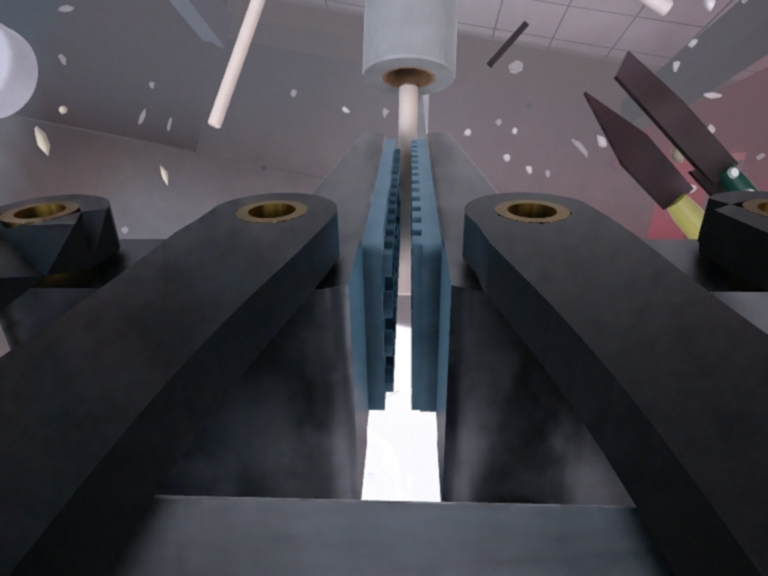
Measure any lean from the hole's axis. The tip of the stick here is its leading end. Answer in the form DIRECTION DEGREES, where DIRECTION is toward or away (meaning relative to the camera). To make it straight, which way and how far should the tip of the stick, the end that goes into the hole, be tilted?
away 2

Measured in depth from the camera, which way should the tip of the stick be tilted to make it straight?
Away from the camera

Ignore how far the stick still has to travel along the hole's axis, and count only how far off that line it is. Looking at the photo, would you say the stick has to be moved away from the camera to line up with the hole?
No

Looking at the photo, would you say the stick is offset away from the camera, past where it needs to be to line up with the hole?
Yes
